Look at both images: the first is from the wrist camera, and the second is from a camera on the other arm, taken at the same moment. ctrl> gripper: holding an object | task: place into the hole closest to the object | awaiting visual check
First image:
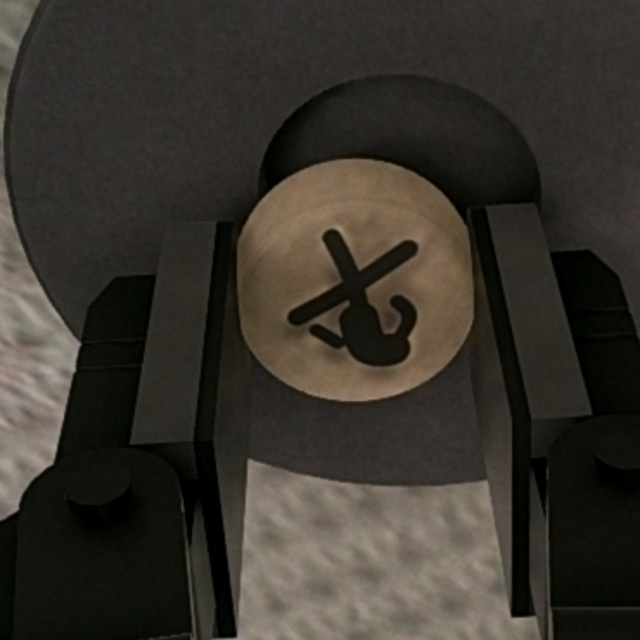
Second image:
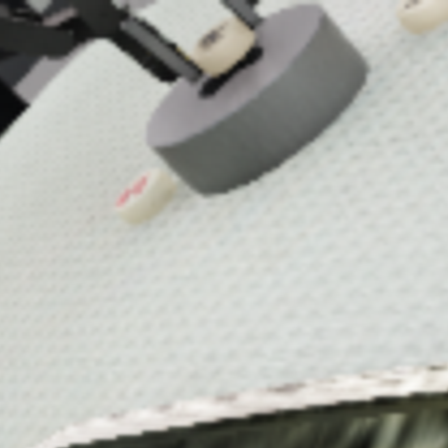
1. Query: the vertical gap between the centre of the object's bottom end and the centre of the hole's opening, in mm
4.1 mm

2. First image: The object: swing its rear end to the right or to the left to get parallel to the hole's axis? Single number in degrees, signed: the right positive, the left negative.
-4.8

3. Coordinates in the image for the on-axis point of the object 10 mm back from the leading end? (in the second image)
[213, 38]

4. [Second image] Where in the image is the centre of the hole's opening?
[231, 72]

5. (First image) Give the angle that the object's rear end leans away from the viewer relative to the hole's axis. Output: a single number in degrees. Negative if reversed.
-2.9

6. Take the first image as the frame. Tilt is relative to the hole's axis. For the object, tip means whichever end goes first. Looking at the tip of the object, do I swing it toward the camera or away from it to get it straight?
Toward

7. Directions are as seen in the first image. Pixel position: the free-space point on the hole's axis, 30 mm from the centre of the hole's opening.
[388, 380]

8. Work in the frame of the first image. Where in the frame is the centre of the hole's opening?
[399, 199]

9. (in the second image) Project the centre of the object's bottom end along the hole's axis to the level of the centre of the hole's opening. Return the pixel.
[239, 62]

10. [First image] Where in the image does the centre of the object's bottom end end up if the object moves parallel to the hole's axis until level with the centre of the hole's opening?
[356, 231]

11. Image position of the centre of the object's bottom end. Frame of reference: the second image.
[232, 54]

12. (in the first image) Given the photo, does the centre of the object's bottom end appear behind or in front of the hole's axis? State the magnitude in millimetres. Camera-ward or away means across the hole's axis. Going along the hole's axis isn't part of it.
behind, 4.5 mm

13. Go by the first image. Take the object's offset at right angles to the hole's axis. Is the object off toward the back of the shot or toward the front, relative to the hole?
Toward the back

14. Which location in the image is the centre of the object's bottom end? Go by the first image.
[354, 253]

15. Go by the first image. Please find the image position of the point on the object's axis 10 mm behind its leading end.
[357, 306]

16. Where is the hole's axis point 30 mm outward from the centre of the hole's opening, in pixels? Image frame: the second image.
[179, 17]

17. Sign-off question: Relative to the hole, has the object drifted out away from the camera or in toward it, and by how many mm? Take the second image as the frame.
Out away from the camera, 3.9 mm

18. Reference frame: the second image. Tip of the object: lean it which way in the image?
Left

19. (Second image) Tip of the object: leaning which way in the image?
Right
